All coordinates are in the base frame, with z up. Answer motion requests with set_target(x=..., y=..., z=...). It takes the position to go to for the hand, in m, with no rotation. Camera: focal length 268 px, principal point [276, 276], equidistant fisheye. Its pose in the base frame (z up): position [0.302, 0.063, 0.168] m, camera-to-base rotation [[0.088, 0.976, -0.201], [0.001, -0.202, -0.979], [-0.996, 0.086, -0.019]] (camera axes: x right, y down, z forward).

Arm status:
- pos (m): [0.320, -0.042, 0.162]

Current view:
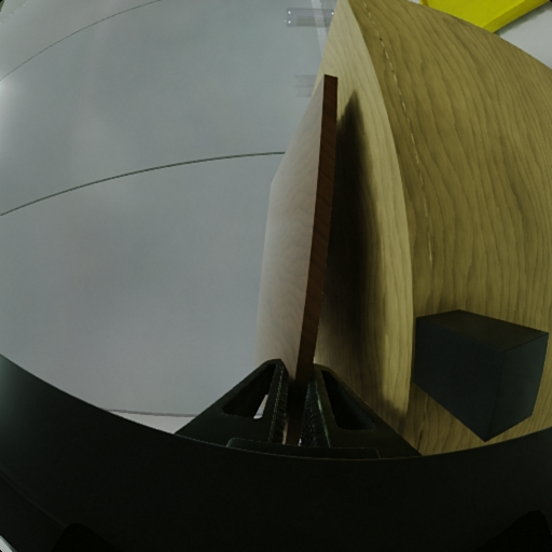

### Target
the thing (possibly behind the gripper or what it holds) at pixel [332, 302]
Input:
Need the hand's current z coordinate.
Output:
0.162 m

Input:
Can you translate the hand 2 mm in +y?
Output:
set_target(x=0.320, y=-0.040, z=0.162)
